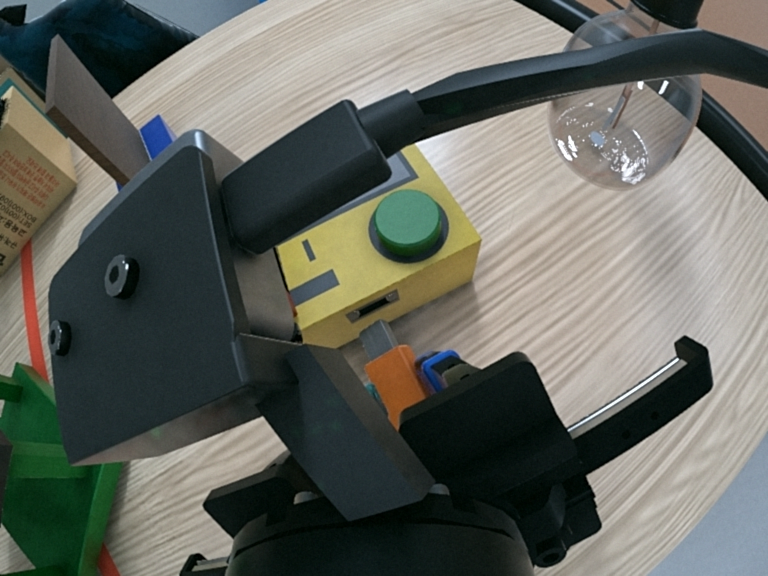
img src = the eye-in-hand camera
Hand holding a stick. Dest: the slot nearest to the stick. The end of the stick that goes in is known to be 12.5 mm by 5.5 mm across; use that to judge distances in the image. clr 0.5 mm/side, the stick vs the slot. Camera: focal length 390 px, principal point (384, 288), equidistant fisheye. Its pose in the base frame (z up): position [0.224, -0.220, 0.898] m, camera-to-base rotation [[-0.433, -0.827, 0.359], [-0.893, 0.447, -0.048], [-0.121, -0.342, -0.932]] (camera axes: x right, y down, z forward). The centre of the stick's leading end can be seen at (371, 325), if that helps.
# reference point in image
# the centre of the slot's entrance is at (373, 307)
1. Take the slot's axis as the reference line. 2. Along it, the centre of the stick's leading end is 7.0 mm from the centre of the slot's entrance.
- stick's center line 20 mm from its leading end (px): (391, 368)
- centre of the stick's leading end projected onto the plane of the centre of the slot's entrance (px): (364, 311)

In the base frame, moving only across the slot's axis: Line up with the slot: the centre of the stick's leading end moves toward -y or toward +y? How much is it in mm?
4.2 mm -y

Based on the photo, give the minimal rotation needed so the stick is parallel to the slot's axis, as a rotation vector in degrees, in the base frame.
[0, 2, 1]

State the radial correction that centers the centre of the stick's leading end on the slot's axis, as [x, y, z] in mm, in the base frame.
[0.0, -4.2, 0.0]

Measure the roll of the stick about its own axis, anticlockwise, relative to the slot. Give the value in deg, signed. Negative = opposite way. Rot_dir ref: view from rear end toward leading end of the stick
+26.5

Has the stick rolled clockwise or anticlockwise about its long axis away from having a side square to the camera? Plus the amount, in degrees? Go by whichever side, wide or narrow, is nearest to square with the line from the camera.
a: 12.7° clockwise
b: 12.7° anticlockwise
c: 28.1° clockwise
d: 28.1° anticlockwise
d

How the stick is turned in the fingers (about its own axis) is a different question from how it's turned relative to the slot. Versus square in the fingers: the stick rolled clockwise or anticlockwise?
anticlockwise
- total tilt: 1.8°
